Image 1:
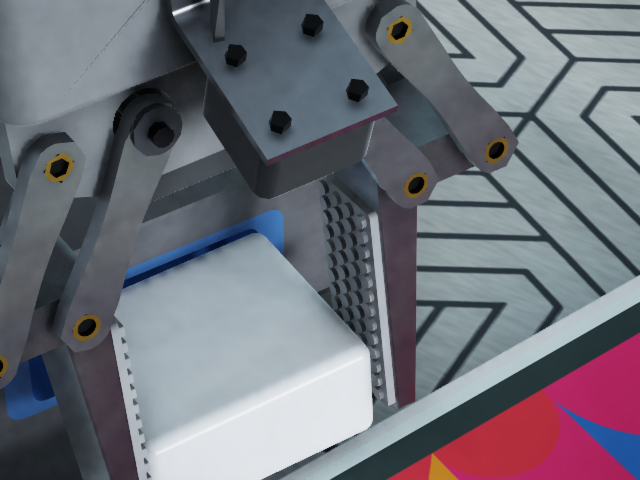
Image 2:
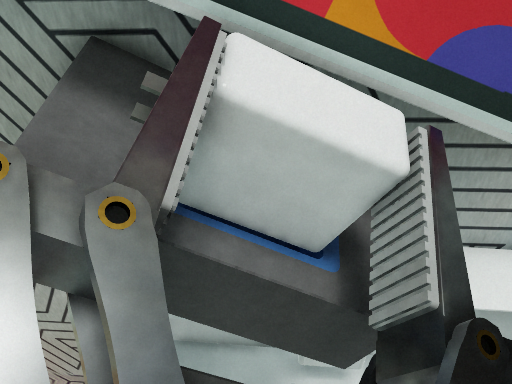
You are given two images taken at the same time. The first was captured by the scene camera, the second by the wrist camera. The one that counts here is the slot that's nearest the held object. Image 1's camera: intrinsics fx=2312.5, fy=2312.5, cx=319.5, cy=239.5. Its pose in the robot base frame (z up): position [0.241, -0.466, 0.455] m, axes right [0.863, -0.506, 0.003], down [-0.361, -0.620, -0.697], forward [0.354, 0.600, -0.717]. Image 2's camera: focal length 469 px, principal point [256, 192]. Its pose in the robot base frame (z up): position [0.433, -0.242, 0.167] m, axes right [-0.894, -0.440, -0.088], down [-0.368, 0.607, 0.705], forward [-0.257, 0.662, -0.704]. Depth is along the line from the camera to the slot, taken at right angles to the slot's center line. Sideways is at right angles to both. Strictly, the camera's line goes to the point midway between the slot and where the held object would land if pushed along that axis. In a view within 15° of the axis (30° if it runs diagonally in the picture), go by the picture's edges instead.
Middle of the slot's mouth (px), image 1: [146, 314]
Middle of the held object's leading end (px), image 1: [156, 311]
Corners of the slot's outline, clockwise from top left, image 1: [23, 321], [258, 224], [260, 308], [34, 404]
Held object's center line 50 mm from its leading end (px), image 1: [264, 440]
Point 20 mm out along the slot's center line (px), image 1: [186, 370]
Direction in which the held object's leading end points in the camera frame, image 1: [-0.52, -0.54, 0.66]
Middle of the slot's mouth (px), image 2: [249, 199]
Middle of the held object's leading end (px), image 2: [246, 199]
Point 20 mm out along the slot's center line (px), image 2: [275, 163]
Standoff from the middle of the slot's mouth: 2.3 mm
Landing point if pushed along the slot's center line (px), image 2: [244, 203]
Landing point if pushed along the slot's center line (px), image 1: [152, 305]
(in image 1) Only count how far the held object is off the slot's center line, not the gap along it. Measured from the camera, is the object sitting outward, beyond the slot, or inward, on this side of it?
Inward
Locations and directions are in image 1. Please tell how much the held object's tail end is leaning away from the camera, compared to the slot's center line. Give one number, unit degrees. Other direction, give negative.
-4.9
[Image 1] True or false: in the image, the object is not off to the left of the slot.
True
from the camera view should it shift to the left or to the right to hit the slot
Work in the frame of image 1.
to the left
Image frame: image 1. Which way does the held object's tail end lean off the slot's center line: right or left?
Right
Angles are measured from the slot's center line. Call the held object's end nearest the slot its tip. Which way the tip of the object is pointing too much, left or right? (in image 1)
It points too much to the left.
